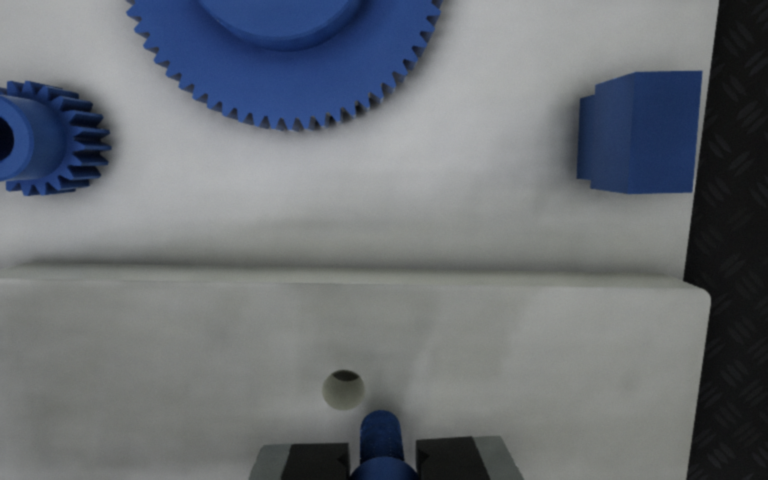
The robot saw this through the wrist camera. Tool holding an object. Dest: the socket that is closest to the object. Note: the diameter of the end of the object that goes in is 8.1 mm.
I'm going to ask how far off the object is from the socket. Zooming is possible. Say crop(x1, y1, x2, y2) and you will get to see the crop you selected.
crop(300, 300, 480, 480)
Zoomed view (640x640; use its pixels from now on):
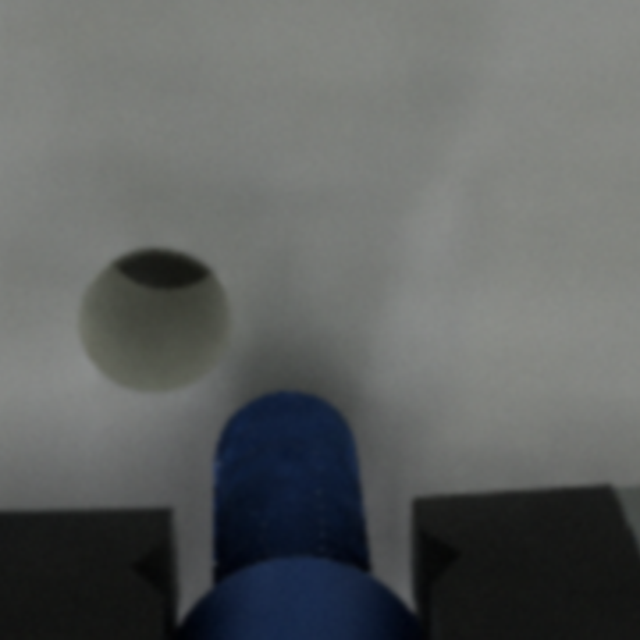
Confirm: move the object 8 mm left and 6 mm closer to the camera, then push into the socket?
Yes. It's already straight, so go ahead.
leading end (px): (285, 451)
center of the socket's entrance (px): (156, 322)
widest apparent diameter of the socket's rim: 151 px
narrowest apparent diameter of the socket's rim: 140 px
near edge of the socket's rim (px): (157, 251)
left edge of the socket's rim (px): (80, 320)
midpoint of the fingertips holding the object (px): (296, 618)
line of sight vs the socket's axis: 27°
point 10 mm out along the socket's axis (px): (146, 410)
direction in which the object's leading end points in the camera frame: [-0.04, -0.16, 0.99]
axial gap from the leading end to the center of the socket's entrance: 3 mm
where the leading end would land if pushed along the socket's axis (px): (284, 425)
